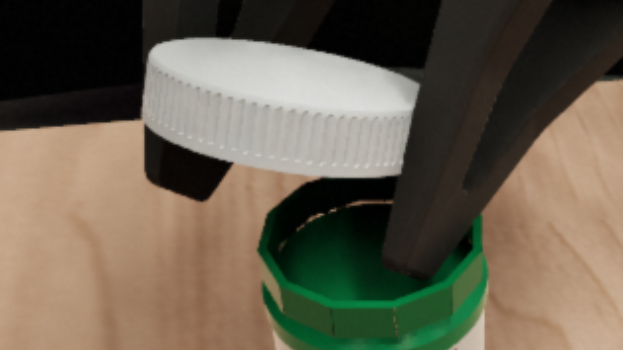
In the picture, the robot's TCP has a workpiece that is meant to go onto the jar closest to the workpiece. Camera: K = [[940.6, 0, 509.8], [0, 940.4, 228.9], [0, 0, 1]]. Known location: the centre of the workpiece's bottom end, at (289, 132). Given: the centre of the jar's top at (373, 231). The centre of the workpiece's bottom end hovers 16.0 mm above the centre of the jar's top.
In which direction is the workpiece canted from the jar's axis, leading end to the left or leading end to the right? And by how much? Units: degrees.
15° left

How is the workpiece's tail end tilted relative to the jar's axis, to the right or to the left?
Right

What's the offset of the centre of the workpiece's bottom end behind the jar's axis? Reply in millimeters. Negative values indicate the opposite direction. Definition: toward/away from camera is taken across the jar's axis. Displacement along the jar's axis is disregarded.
5.7

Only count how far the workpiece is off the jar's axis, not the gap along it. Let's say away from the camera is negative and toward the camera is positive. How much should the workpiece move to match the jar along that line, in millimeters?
+5.7 mm

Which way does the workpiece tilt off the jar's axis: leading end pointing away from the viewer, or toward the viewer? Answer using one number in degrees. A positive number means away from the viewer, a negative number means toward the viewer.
-18

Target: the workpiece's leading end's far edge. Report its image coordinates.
(280, 99)

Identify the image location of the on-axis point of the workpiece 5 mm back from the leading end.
(294, 99)

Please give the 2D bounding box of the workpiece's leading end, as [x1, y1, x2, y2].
[141, 94, 425, 177]

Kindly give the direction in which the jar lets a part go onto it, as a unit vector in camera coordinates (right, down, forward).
[-0.03, 0.77, 0.63]

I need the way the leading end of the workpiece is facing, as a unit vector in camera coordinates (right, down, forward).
[-0.21, 0.93, 0.31]

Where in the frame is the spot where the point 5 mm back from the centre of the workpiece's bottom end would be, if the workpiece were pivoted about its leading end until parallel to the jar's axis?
(285, 103)

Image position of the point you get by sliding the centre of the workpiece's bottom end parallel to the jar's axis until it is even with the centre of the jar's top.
(301, 216)
